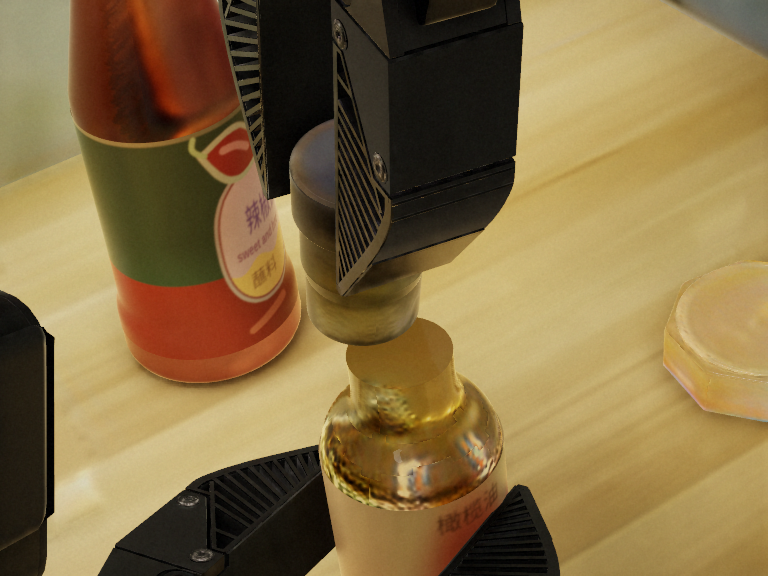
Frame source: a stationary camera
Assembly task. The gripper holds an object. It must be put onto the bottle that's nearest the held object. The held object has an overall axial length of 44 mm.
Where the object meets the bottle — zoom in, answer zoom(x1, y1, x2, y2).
zoom(220, 210, 530, 520)
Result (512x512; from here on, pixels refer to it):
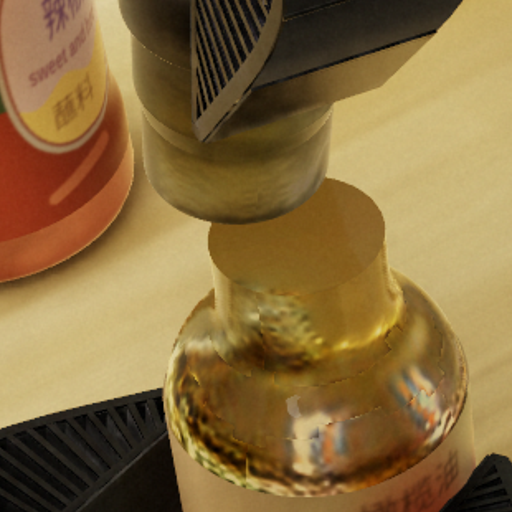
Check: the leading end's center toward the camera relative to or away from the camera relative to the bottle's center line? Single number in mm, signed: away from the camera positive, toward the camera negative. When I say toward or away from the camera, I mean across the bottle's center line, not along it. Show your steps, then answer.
Leading end at (236, 157), bottle at (296, 233)
Gap along the axis ≈ 5.0 mm
Pushed straight on, it lands at (240, 184)
Its miss has a component of 57.0 px away from the camera
Scale that way ≈ 4.67 px/mm
Offset = 57.0 / 4.67 = 12.2 mm
So: 12.2
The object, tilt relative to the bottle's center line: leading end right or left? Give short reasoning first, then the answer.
Leading end at (236, 157)
10 mm back along its center line: (236, 106)
If it were straight, that would be at (228, 103)
The difference has a component of 7.6 px right
At about 7.21 px/mm, that's 7.6 / 7.21 = 1.1 mm
Its top leans asin(1.1 / 10) = 6° that way, so its leading end points left
So: left
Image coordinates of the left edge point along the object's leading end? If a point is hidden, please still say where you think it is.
(141, 164)
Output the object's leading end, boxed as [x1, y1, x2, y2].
[143, 93, 329, 225]
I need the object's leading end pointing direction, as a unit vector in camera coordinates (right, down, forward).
[-0.01, 0.72, 0.70]
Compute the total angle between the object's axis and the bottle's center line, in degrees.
8
